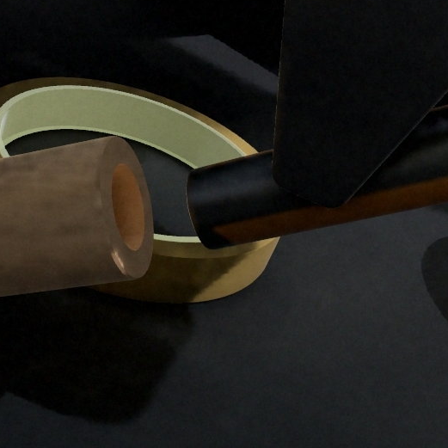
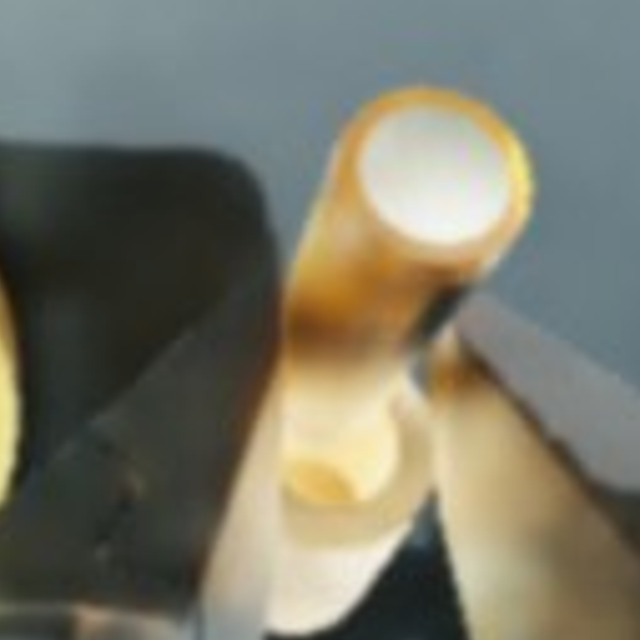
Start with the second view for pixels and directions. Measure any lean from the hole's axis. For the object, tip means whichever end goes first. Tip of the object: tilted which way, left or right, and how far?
3.8° to the left
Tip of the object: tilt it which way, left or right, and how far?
3.8° to the right
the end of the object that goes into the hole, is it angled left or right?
left
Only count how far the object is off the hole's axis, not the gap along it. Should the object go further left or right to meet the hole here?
right
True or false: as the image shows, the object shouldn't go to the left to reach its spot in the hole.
True
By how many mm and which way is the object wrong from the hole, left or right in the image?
3.6 mm left
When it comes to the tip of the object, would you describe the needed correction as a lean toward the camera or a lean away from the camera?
Toward
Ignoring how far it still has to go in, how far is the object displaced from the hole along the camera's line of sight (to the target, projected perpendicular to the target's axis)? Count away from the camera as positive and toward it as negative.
+2.2 mm
